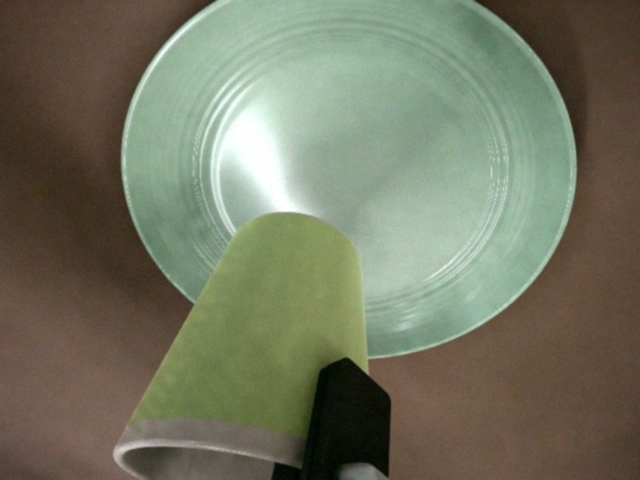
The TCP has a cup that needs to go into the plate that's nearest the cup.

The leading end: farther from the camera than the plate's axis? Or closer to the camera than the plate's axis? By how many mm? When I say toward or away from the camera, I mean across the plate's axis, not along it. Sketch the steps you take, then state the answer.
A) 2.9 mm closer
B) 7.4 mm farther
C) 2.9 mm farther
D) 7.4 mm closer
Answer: Leading end at (296, 256), plate at (337, 226)
Gap along the axis ≈ 16.8 mm
Pushed straight in, it lands at (301, 233)
Its miss has a component of 12.8 px farther from the camera
Scale that way ≈ 1.72 px/mm
Offset = 12.8 / 1.72 = 7.4 mm
Final answer: B
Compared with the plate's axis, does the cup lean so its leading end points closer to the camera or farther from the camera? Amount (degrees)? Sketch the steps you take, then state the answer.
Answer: Leading end at (296, 256)
50 mm back along its center line: (272, 361)
If it were straight, that would be at (276, 348)
The difference has a component of 14.9 px farther from the camera
At about 1.74 px/mm, that's 14.9 / 1.74 = 8.6 mm
Its back end leans asin(8.6 / 50) = 10° that way, so its leading end points closer to the camera
Final answer: 10 degrees closer
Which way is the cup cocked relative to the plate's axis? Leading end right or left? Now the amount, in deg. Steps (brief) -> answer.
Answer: Leading end at (296, 256)
50 mm back along its center line: (272, 361)
If it were straight, that would be at (276, 348)
The difference has a component of 3.0 px left
At about 2.86 px/mm, that's 3.0 / 2.86 = 1.0 mm
Its back end leans asin(1.0 / 50) = 1° that way, so its leading end points right
Final answer: 1 degree right
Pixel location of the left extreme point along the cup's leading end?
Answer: (234, 245)
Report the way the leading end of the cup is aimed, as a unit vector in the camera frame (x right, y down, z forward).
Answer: [0.13, -0.73, 0.67]
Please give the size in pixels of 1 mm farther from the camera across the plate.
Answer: 1.8
